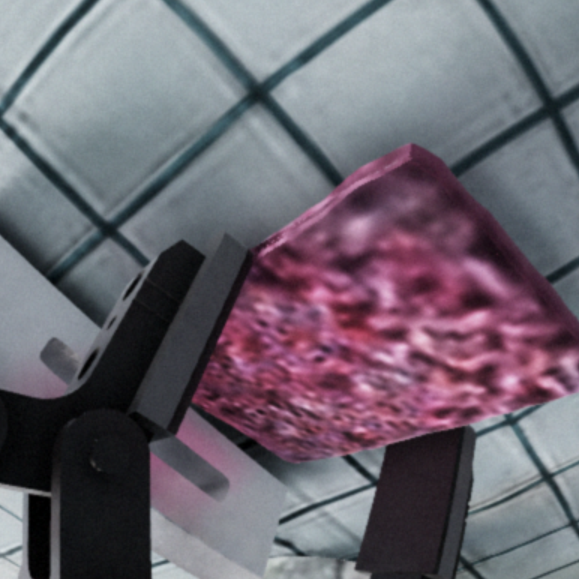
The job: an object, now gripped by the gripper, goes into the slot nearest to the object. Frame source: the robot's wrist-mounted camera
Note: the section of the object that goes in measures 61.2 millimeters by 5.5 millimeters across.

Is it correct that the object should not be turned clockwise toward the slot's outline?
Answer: No
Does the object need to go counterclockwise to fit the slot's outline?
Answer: No
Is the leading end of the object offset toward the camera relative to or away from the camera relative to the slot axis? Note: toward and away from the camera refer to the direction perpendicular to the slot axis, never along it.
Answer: away
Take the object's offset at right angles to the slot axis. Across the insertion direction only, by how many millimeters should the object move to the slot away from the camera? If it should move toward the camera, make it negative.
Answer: -21.4 mm
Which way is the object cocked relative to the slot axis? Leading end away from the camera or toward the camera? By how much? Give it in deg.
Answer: away, 11°
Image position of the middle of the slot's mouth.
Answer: [142, 427]
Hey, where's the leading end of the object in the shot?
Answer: [214, 410]
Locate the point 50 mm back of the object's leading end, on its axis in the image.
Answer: [345, 360]
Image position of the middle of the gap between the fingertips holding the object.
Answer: [336, 361]
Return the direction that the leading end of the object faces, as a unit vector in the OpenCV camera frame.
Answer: [-0.55, 0.35, 0.76]
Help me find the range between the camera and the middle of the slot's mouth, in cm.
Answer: 13.6 cm
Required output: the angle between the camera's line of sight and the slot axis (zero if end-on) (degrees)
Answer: 38°
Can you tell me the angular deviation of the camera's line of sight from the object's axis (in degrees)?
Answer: 34°
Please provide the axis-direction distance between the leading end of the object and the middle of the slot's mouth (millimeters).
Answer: 4.9 mm
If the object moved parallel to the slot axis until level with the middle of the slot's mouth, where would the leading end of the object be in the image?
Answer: [202, 414]
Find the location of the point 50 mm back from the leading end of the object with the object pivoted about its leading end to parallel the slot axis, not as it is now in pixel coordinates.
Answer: [370, 352]
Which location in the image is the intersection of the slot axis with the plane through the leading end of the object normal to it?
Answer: [154, 423]
